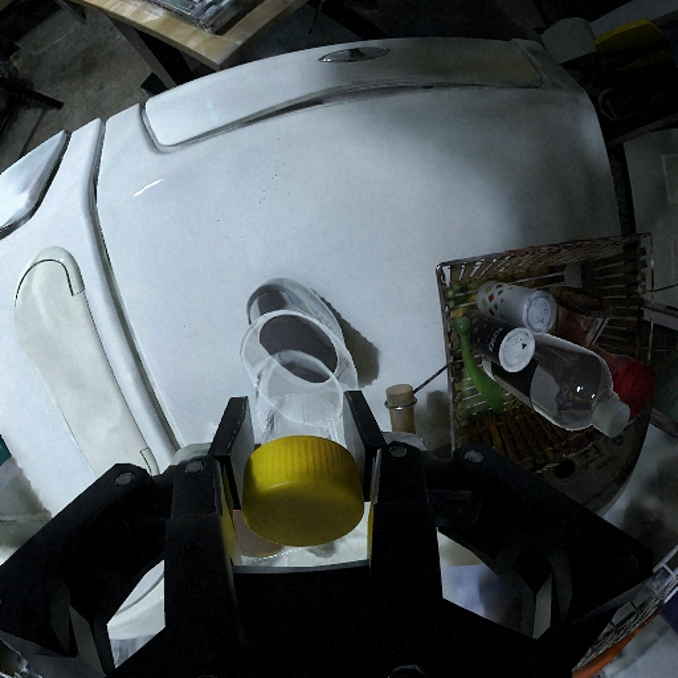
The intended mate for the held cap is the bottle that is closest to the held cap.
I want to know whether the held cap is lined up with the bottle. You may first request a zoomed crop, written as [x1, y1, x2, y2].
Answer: [180, 350, 400, 570]
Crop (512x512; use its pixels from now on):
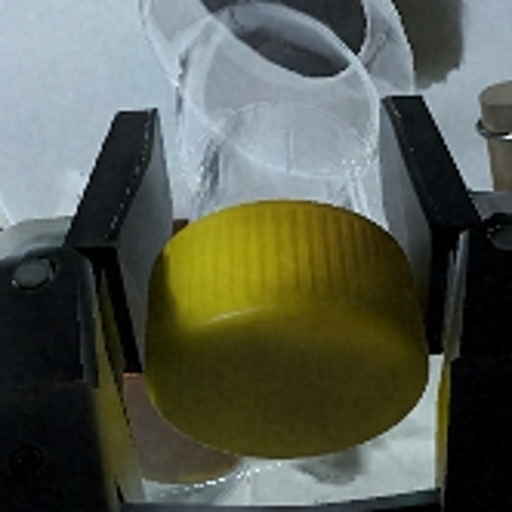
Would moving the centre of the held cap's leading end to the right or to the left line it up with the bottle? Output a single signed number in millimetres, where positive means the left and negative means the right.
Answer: -0.7
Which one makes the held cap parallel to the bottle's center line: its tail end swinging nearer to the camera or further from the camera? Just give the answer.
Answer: Nearer
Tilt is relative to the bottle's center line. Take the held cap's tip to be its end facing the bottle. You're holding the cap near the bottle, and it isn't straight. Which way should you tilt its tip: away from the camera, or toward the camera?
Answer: away
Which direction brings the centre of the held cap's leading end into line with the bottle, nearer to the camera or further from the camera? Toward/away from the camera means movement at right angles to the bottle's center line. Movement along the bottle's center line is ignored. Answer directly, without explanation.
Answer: Further
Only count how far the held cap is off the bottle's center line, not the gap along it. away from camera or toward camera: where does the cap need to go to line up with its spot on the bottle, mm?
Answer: away from camera, 3.7 mm
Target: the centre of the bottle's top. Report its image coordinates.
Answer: (283, 252)
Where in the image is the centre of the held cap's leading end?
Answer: (281, 293)
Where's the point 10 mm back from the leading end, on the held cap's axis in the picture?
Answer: (285, 352)
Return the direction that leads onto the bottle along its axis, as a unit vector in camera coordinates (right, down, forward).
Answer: [-0.13, -0.27, 0.95]
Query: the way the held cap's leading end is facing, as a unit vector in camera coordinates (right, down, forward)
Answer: [-0.14, -0.44, 0.89]
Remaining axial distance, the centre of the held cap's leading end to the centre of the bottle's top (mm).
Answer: 14.6 mm
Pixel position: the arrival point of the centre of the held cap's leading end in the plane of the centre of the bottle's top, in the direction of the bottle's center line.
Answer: (278, 232)
